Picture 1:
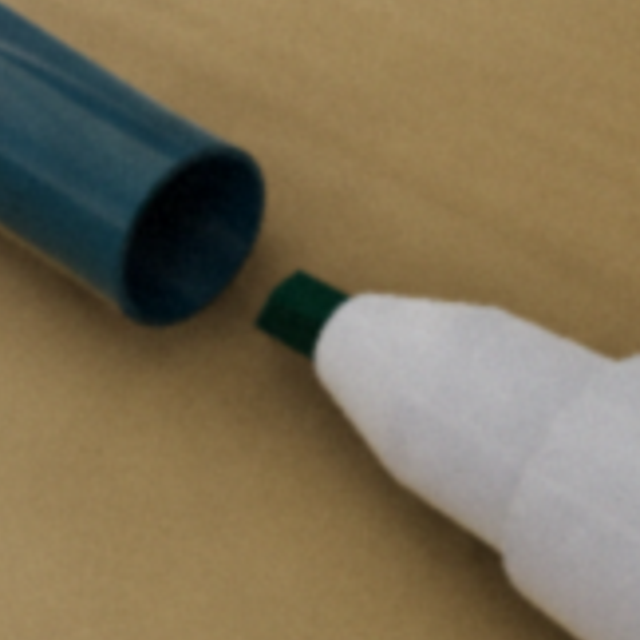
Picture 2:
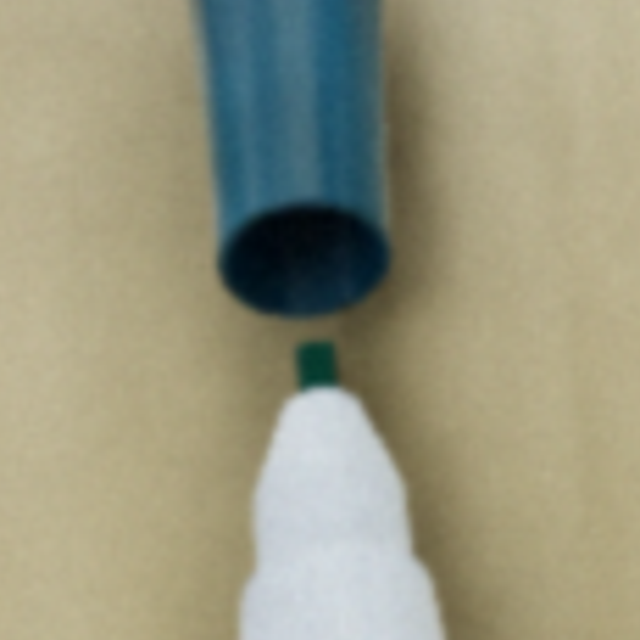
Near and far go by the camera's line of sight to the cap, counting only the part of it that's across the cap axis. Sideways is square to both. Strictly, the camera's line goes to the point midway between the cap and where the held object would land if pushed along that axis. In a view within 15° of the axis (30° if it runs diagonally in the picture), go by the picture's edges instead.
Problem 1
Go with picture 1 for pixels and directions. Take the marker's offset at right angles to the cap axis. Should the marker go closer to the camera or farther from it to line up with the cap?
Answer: Closer

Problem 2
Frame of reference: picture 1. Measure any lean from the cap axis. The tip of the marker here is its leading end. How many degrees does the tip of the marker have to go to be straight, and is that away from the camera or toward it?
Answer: 2°, toward the camera

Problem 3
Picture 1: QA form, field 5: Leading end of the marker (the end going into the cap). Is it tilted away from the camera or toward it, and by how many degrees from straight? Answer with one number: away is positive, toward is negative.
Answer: 2°

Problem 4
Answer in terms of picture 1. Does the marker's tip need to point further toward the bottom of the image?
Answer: No

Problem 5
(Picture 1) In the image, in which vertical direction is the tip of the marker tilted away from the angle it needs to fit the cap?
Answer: Down

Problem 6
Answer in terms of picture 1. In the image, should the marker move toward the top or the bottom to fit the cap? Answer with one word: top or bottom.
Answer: top

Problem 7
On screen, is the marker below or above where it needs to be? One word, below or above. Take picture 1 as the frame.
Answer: below
